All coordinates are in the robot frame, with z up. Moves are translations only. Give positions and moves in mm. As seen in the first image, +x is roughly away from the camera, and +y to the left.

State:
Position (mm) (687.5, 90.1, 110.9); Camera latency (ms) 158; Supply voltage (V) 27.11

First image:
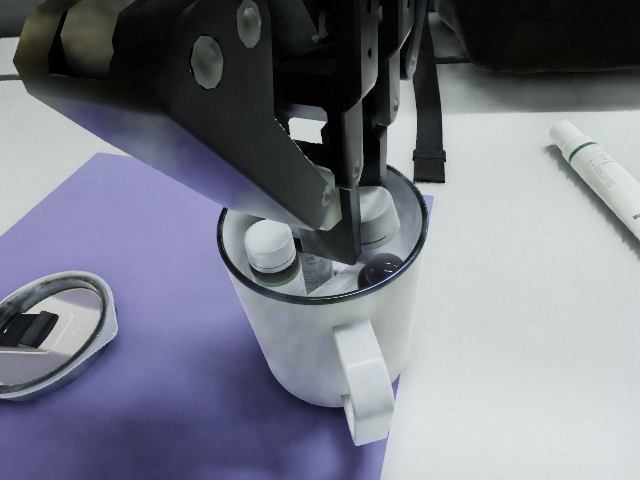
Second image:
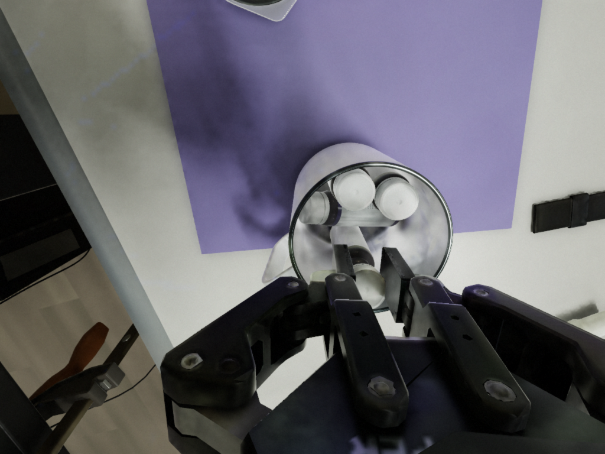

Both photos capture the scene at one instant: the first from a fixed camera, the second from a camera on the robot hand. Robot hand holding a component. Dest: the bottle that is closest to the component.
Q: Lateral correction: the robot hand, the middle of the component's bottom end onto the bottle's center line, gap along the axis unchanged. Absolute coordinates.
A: (687.2, 84.2, 110.9)
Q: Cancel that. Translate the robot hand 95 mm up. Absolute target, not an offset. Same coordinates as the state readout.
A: (687.5, 90.1, 205.9)
